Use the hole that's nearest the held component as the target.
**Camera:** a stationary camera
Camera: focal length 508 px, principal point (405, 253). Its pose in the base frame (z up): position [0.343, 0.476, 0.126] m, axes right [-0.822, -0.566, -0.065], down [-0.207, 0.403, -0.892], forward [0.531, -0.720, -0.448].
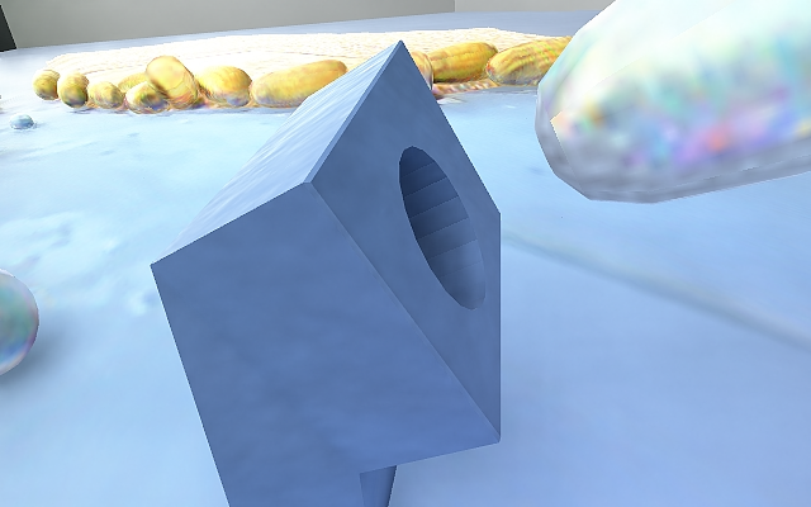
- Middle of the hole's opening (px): (446, 226)
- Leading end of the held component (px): (546, 150)
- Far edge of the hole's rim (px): (468, 215)
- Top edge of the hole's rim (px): (411, 145)
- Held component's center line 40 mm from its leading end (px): (774, 43)
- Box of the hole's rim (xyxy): [399, 147, 485, 308]
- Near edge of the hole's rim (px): (417, 242)
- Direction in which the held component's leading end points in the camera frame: [-0.83, 0.36, 0.42]
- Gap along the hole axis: 26.0 mm
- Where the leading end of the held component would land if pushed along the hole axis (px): (433, 202)
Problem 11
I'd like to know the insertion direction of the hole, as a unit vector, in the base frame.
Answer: [0.84, 0.32, -0.44]
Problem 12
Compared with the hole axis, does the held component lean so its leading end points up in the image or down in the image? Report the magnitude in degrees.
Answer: Down, 1°
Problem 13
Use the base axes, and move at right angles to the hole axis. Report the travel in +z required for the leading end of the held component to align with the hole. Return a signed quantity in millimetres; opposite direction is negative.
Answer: -5.8
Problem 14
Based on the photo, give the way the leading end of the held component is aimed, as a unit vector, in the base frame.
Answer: [0.83, 0.32, -0.45]
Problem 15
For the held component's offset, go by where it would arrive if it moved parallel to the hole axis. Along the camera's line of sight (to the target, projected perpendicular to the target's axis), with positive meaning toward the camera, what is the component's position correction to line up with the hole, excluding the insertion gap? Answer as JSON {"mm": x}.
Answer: {"mm": -1.8}
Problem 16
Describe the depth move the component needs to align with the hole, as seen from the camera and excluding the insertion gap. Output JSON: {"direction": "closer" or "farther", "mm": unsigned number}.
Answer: {"direction": "farther", "mm": 1.8}
